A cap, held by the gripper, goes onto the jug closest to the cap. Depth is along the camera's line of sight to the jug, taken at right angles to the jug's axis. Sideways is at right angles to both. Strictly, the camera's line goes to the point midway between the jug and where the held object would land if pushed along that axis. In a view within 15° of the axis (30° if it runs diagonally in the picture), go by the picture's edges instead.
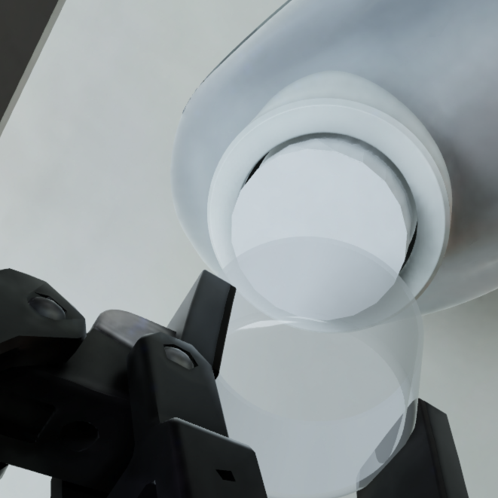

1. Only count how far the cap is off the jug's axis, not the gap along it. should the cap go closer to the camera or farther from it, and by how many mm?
closer to the camera, 9.0 mm
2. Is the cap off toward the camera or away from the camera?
away from the camera
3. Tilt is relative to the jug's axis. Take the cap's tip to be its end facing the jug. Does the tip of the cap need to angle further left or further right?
Further right
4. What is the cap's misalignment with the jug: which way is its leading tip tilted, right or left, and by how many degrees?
Left, 8 degrees
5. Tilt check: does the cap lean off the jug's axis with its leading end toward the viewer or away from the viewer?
toward
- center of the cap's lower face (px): (310, 335)
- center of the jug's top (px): (317, 238)
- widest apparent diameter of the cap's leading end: 225 px
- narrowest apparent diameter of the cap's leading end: 185 px
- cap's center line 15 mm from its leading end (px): (301, 379)
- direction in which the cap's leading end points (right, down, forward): [0.09, -0.55, 0.83]
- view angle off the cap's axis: 34 deg
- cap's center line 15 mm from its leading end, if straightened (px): (295, 366)
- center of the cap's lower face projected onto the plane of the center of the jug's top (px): (333, 288)
